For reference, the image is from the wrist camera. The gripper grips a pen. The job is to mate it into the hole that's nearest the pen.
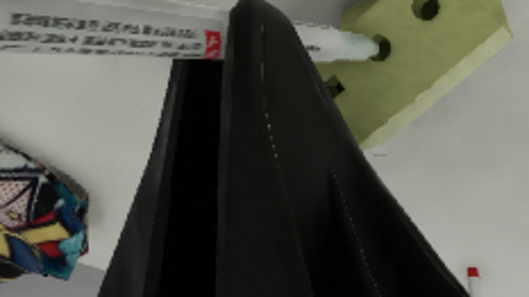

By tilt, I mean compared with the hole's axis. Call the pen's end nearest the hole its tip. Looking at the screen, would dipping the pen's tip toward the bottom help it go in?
Yes
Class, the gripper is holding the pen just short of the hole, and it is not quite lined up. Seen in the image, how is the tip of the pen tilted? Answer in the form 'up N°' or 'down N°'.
up 4°
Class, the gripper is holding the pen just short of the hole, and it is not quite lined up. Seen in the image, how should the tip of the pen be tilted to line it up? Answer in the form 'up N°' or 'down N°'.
down 4°
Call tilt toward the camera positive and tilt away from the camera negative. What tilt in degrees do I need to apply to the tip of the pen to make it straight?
-6°
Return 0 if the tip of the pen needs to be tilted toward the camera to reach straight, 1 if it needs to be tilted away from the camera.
1
